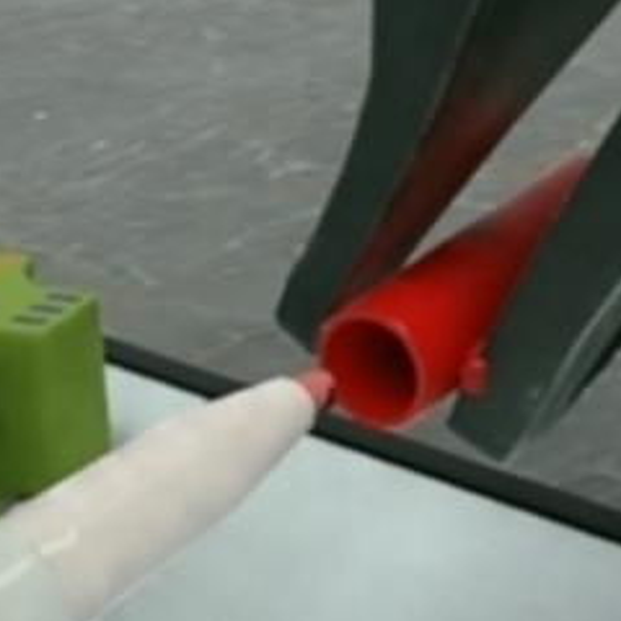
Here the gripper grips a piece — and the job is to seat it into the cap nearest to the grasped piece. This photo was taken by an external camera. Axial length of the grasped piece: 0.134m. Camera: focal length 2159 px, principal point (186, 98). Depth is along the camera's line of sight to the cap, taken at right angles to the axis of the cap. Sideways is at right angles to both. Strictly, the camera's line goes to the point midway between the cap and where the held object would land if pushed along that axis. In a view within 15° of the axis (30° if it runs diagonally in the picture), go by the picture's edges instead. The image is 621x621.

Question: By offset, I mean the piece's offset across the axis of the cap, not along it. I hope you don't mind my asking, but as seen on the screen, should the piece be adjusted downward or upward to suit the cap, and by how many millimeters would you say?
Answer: Downward, 1.1 mm

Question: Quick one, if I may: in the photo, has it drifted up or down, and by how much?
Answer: Up, 1.1 mm

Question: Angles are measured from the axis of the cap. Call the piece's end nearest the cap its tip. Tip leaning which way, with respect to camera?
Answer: Toward the camera.

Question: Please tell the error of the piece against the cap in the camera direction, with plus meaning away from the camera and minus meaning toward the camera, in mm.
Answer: -4.8 mm
